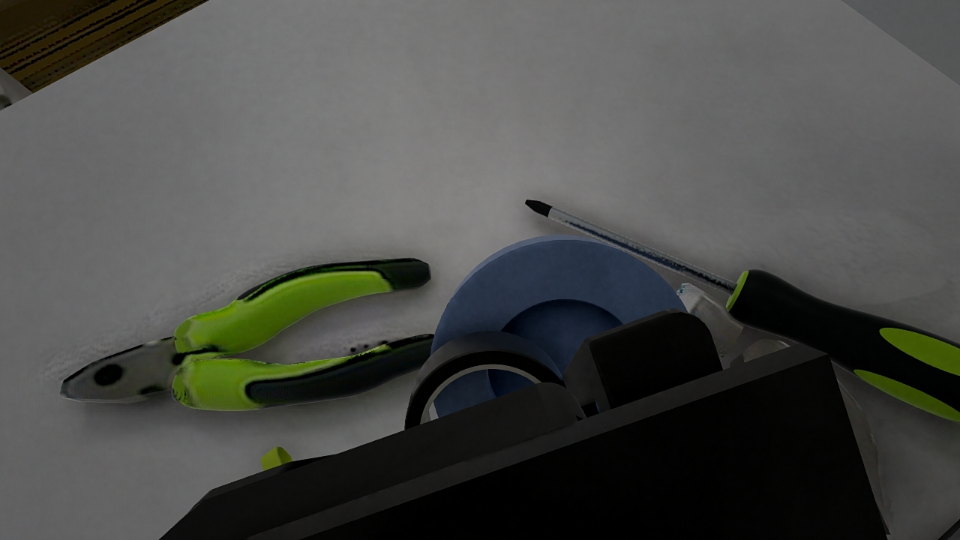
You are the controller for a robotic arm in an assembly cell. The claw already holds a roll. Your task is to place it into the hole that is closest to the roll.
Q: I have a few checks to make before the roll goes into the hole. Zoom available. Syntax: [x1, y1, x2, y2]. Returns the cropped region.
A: [260, 10, 790, 540]
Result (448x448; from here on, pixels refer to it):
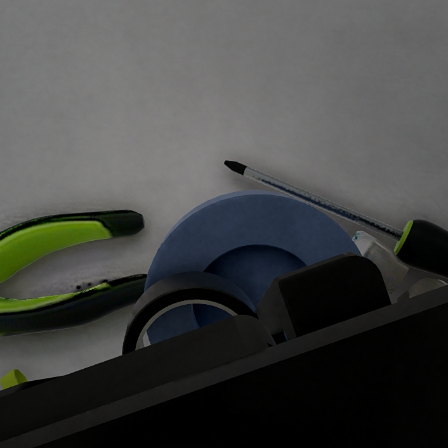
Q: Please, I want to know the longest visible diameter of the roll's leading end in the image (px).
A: 133
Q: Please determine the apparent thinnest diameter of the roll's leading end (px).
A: 123
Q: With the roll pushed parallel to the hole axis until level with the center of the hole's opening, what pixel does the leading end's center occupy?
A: (194, 328)
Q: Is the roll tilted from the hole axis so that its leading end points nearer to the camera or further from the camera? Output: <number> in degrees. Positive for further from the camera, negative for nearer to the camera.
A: -2
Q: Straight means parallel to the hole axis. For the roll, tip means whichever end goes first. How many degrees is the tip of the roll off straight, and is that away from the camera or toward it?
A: 2°, toward the camera
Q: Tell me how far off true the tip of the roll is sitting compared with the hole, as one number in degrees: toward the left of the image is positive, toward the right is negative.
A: 4°
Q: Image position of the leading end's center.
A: (193, 334)
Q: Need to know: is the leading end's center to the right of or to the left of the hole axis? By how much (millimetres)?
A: 25.5 mm left
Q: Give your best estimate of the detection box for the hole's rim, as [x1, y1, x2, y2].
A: [191, 244, 323, 370]
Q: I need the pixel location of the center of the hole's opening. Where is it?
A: (257, 308)
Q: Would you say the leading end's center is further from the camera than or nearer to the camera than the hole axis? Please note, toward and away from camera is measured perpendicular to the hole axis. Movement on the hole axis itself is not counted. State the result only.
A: further
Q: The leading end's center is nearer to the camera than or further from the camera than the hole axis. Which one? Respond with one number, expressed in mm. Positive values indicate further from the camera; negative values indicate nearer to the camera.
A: 5.6
